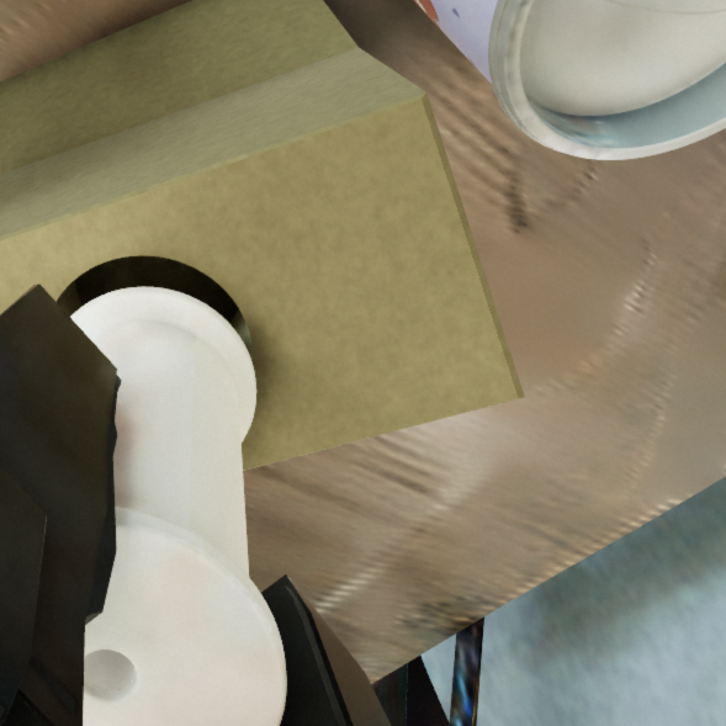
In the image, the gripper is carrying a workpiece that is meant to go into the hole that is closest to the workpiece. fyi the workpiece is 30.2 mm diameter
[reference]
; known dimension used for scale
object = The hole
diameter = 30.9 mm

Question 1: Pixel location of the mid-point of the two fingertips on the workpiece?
(123, 523)
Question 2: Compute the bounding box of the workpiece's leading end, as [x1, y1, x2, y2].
[46, 285, 255, 477]
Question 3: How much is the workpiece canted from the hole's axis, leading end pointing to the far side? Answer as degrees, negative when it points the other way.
0
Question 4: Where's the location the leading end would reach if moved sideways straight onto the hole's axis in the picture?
(144, 365)
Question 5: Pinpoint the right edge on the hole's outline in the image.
(251, 372)
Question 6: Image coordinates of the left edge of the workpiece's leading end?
(46, 365)
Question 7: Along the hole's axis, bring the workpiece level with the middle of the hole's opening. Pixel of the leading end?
(150, 372)
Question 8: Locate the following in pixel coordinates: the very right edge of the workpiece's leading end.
(254, 402)
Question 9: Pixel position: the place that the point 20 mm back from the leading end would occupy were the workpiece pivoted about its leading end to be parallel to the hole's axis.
(137, 467)
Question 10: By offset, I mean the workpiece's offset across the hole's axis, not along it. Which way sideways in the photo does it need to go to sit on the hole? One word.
left
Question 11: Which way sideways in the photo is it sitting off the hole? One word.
right
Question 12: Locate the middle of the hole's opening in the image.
(146, 354)
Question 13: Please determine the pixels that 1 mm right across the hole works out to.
6.8
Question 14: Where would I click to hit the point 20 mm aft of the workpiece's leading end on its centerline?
(137, 467)
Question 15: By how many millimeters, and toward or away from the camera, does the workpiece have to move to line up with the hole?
3 mm toward the camera.
